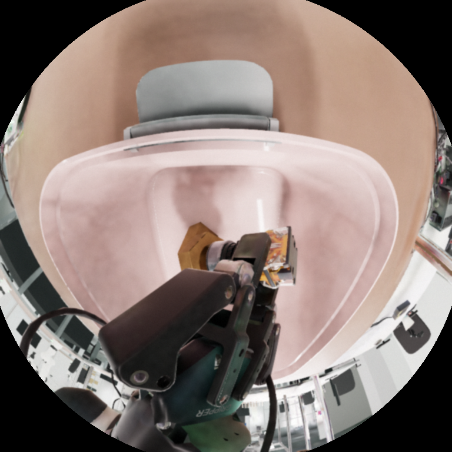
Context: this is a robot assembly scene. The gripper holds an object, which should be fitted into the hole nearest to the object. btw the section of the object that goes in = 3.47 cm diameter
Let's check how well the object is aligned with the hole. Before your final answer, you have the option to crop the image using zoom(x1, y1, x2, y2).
zoom(130, 190, 310, 370)
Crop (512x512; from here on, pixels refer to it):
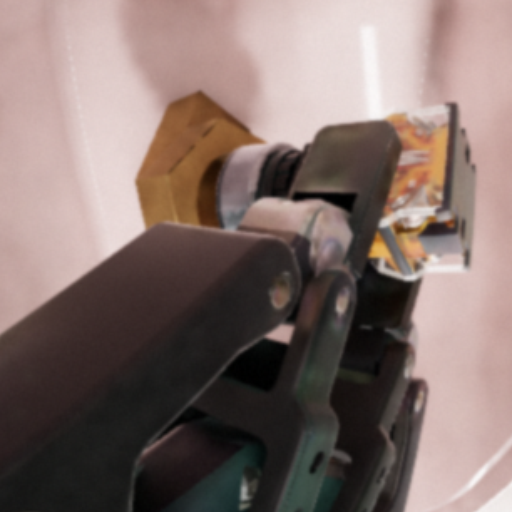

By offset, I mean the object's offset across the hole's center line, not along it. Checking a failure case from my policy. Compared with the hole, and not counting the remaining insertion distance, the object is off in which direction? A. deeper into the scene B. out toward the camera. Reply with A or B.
B

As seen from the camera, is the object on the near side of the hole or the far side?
near

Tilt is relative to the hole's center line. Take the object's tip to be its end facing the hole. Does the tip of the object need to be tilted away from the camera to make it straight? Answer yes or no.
yes

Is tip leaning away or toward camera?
toward

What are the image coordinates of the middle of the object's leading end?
(246, 201)

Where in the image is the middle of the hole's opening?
(240, 204)

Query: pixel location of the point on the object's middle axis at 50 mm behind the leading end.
(402, 193)

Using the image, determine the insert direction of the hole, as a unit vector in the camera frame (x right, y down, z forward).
[-0.70, 0.22, 0.68]

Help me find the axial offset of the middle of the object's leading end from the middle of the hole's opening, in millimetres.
20.1 mm

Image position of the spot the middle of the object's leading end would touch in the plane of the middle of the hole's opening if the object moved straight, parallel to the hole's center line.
(207, 205)
